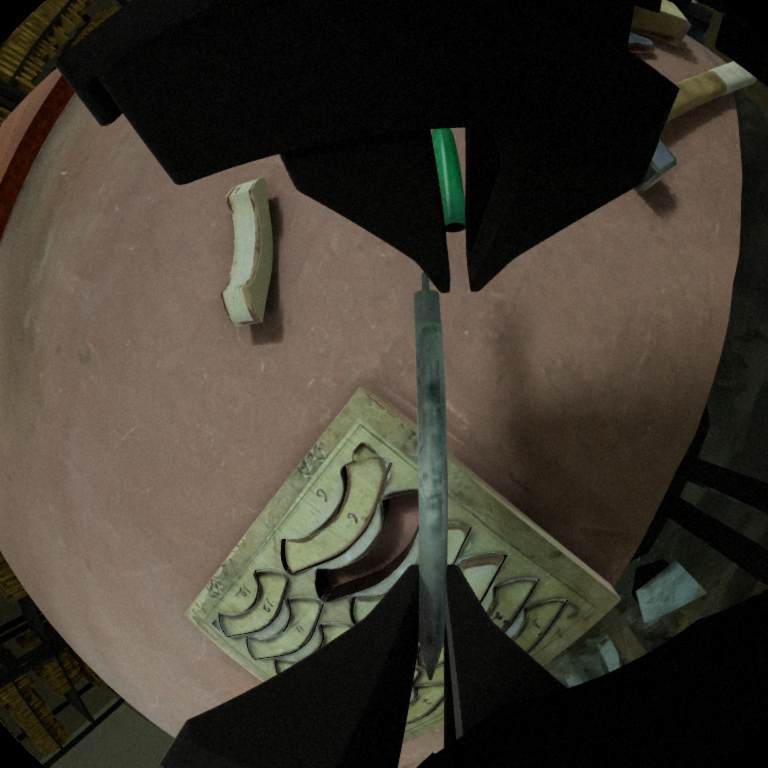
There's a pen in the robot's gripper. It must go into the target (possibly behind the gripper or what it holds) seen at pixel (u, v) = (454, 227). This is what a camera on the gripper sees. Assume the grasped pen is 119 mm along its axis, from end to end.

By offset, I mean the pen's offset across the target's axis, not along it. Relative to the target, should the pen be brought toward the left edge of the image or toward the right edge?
It should be brought toward the right edge.

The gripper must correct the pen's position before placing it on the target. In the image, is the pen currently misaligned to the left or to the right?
To the left

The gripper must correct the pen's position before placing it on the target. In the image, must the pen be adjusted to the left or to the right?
To the right

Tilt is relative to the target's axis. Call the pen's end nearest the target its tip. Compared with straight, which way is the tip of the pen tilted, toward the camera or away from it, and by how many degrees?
Away from the camera, 11°

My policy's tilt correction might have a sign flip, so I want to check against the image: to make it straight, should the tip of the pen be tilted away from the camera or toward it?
The tip should be tilted toward the camera.

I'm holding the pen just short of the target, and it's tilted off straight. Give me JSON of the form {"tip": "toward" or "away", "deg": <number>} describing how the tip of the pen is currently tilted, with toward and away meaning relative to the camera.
{"tip": "away", "deg": 11}

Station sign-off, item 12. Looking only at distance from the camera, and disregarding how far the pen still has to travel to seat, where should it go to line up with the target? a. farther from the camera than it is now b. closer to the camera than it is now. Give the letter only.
a

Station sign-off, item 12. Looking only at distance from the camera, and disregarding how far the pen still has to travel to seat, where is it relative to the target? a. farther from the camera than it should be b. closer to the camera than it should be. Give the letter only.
b

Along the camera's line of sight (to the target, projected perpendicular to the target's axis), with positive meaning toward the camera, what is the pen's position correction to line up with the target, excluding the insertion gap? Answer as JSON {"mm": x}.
{"mm": -18}
